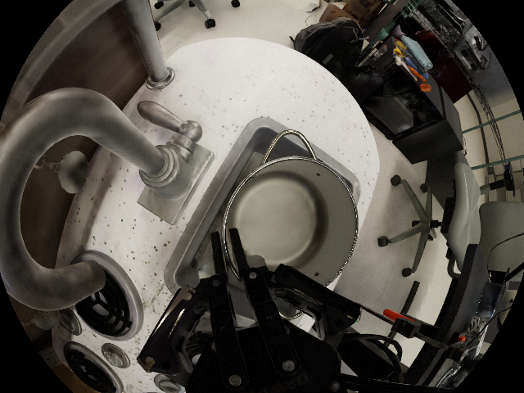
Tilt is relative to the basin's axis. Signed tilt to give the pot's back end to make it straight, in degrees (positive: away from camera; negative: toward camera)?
-3°
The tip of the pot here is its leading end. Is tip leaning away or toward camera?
toward
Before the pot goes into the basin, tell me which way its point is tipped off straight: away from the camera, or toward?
Toward
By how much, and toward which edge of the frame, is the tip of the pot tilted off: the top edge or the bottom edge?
6° toward the top edge
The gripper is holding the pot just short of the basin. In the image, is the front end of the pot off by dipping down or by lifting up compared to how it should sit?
up
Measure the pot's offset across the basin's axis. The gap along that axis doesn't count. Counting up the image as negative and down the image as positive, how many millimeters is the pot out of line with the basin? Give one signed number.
-11.5 mm
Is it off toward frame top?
Yes
